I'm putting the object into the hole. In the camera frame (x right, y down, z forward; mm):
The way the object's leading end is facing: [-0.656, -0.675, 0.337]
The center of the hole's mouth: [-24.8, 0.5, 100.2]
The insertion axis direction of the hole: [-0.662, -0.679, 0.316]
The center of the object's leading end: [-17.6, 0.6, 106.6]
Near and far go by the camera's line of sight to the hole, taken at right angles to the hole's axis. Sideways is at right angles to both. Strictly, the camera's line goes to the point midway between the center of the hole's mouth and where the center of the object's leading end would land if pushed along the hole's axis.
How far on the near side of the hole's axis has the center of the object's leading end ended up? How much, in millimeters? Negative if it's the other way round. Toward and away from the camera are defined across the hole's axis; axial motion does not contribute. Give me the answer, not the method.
-7

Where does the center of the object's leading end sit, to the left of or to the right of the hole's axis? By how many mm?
Right, 6 mm

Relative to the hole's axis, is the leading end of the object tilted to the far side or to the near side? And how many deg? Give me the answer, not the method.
Far side, 1 degree
